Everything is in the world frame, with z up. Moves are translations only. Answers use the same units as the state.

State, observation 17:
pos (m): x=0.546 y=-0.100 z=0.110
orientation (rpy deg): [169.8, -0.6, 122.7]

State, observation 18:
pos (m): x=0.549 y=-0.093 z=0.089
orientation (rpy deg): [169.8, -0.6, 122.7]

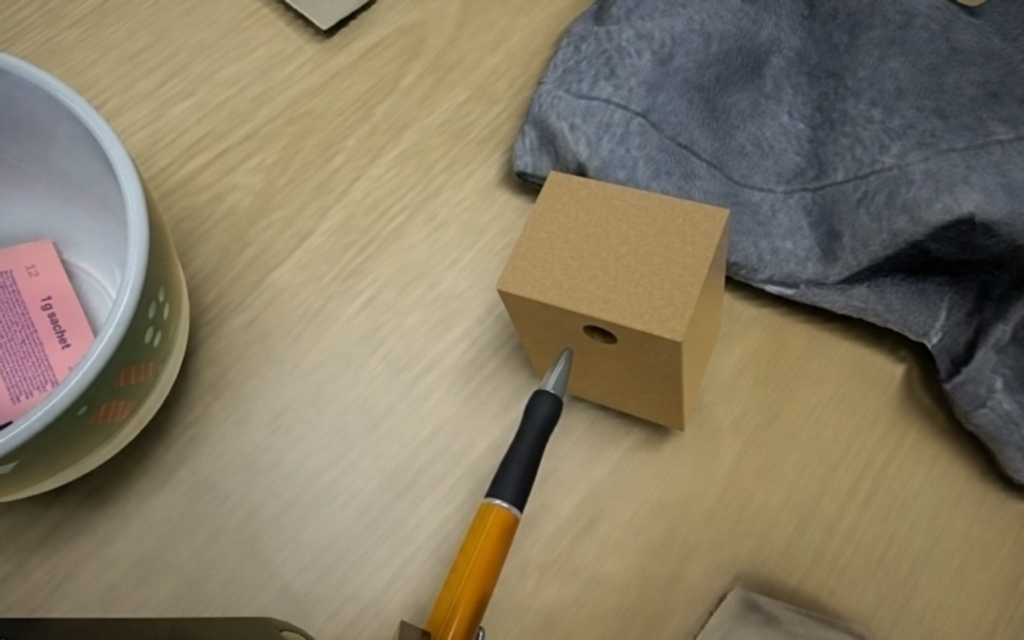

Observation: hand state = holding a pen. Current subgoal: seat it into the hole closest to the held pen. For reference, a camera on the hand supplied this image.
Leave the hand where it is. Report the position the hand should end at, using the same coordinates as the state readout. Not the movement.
x=0.549 y=-0.093 z=0.089
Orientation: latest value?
[169.8, -0.6, 122.7]
